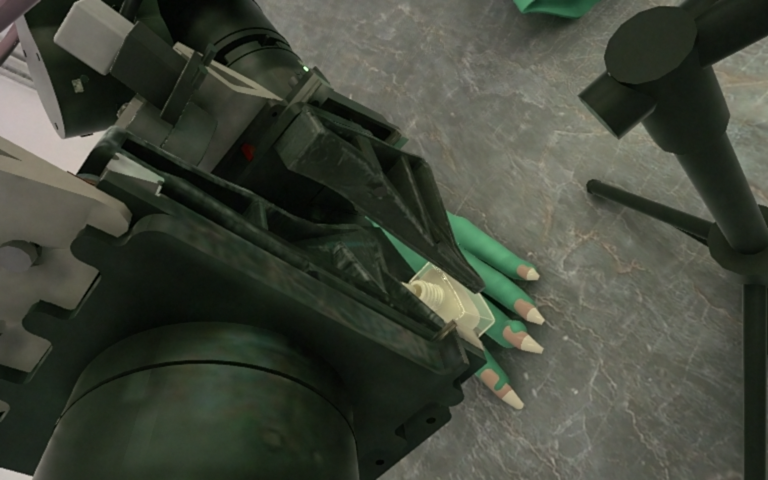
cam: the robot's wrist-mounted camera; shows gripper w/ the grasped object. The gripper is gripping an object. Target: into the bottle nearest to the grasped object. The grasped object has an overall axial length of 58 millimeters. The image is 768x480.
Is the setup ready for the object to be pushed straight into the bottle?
Yes. It's lined up and straight, so push it straight in.

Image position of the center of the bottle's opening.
(415, 291)

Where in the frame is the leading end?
(414, 291)

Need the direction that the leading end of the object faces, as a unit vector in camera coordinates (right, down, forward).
[0.67, 0.30, 0.68]

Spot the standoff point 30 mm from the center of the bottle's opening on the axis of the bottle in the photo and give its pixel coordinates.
(372, 275)

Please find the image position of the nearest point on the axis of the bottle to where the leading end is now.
(414, 290)

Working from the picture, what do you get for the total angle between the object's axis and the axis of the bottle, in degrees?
2°
